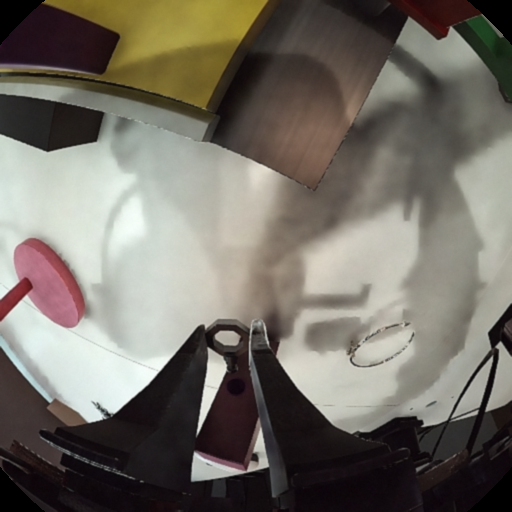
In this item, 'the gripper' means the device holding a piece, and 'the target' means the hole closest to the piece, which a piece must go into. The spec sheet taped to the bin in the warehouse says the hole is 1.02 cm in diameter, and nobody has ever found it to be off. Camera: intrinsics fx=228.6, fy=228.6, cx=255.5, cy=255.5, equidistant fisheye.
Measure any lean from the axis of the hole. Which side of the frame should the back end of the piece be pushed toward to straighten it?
Left

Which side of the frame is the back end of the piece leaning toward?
Right

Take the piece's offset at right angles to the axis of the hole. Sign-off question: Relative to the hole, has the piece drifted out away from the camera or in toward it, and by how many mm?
Out away from the camera, 7.4 mm

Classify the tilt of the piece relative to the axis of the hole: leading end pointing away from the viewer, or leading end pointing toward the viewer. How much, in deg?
toward, 6 deg

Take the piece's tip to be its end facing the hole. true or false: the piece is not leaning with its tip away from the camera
true

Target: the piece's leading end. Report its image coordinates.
(232, 371)

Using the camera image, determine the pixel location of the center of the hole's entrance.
(235, 386)

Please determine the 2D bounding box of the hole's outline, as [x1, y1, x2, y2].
[226, 378, 245, 394]

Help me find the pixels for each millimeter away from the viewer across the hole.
1.6

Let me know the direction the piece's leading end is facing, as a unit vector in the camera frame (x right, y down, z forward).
[0.01, 0.92, 0.39]

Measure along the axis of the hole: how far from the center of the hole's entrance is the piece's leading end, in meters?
0.0041 m

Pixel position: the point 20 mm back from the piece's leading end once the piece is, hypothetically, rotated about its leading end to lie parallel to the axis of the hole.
(228, 350)

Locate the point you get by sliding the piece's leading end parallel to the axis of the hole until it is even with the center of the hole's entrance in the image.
(233, 375)

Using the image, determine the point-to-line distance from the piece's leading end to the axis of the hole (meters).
0.0074 m
